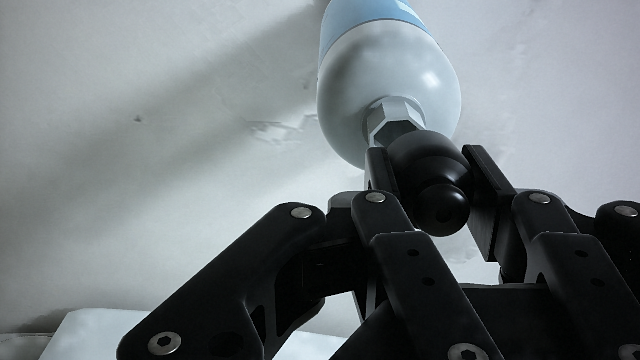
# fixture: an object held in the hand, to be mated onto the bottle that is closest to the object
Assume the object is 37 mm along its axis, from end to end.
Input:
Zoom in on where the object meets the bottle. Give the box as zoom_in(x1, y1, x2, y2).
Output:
zoom_in(290, 50, 510, 270)
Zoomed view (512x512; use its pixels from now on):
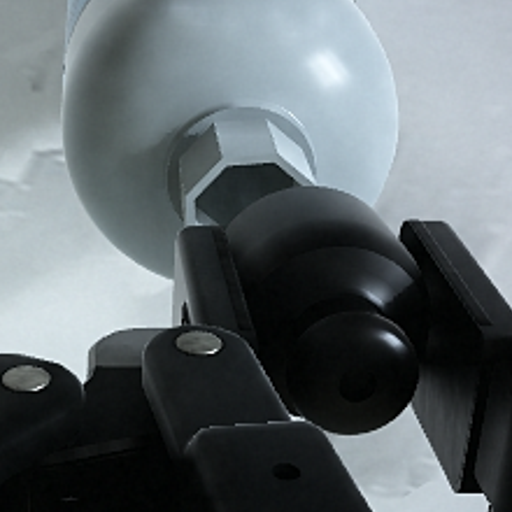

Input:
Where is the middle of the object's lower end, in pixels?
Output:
(301, 274)

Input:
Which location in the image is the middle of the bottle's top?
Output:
(251, 216)

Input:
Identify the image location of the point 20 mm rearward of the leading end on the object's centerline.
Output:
(329, 328)

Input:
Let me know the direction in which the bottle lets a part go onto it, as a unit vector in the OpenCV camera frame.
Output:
[0.02, -0.48, 0.87]

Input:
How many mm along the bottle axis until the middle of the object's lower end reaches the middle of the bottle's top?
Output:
21 mm

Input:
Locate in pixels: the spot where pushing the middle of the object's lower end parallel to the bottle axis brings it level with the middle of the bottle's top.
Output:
(281, 213)

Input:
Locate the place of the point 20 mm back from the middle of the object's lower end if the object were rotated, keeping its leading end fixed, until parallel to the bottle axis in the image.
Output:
(324, 344)

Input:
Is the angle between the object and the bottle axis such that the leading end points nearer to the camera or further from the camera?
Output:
further

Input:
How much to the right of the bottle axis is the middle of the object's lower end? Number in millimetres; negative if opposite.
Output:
5

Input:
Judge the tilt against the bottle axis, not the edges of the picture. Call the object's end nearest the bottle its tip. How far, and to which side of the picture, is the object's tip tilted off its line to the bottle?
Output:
3° to the left
